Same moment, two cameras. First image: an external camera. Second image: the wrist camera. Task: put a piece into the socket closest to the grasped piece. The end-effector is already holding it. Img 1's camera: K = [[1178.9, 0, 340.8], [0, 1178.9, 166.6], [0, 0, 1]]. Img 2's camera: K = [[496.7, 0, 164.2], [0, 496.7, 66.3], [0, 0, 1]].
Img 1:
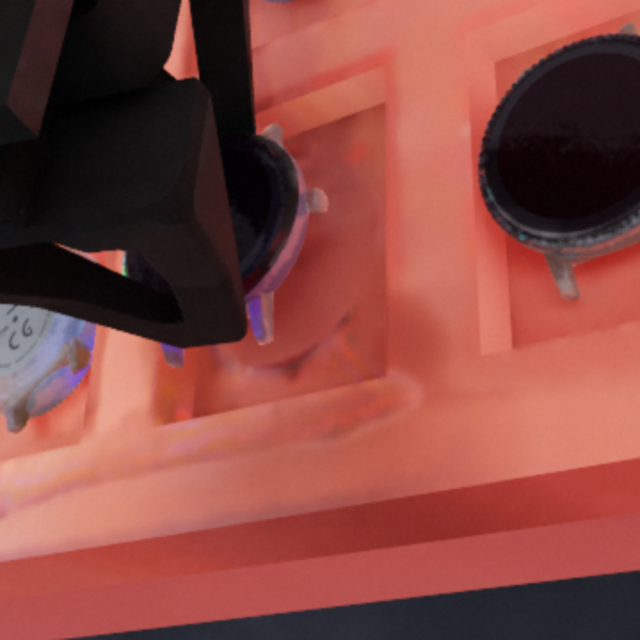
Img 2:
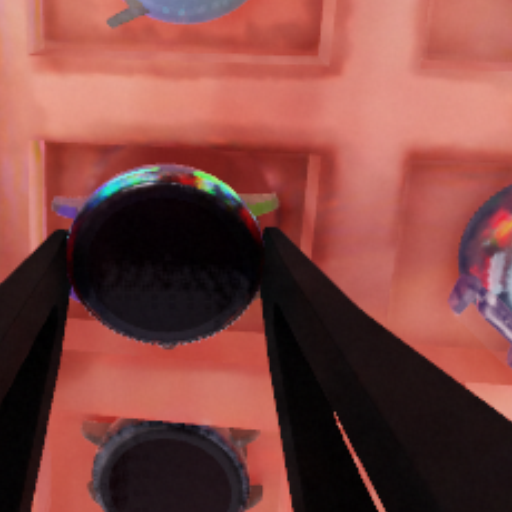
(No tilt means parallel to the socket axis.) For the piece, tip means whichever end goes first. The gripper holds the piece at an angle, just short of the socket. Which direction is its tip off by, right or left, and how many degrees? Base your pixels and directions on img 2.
Left, 4.2 degrees
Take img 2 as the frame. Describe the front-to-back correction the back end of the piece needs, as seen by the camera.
Leaning toward the camera
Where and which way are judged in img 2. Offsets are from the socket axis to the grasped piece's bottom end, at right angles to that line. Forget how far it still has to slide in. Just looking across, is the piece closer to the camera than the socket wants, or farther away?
closer
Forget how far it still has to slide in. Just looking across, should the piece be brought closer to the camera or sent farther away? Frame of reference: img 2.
farther away
